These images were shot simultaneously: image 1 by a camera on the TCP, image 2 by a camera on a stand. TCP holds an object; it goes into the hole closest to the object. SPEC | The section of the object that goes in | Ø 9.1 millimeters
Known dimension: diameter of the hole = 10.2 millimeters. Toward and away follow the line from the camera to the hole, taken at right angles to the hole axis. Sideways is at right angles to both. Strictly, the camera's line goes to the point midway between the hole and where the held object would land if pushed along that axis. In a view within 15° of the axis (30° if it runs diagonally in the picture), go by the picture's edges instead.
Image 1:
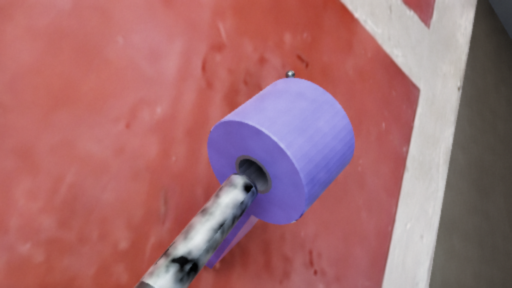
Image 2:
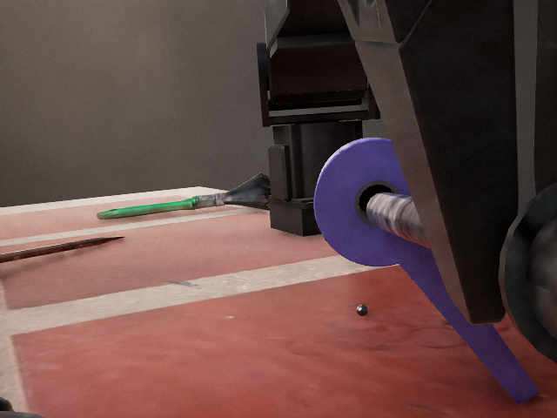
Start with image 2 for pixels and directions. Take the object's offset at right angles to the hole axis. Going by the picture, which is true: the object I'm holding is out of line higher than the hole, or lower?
lower
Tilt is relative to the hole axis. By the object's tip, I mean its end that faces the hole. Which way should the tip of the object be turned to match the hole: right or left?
Right
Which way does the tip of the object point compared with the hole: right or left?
Left
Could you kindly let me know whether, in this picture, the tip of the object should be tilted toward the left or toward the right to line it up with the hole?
The tip should be tilted toward the right.
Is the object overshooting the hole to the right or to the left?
right
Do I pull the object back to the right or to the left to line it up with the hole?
left
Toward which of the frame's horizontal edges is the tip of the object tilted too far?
Toward the bottom edge
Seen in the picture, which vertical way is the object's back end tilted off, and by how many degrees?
Up, 4°
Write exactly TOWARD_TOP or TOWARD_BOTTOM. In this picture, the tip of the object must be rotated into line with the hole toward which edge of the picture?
TOWARD_TOP
